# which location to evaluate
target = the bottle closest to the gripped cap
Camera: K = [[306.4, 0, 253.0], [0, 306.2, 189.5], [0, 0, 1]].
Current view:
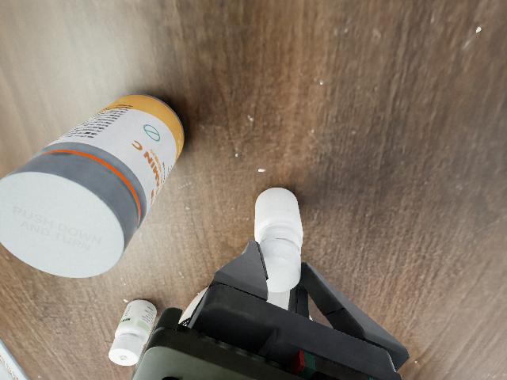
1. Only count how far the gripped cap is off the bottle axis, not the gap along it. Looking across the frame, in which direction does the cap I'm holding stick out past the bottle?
To the left.
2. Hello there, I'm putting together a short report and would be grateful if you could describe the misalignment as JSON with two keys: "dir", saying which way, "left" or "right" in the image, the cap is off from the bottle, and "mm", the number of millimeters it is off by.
{"dir": "left", "mm": 3}
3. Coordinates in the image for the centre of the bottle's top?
(280, 253)
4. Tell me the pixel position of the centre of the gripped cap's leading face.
(276, 257)
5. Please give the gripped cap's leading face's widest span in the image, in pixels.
48 px
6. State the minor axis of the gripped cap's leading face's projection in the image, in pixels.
36 px
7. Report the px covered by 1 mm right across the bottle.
1.6
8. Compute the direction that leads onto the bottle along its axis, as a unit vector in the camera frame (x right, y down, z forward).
[0.02, -0.52, 0.86]
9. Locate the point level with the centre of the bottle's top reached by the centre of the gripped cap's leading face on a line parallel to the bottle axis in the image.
(276, 253)
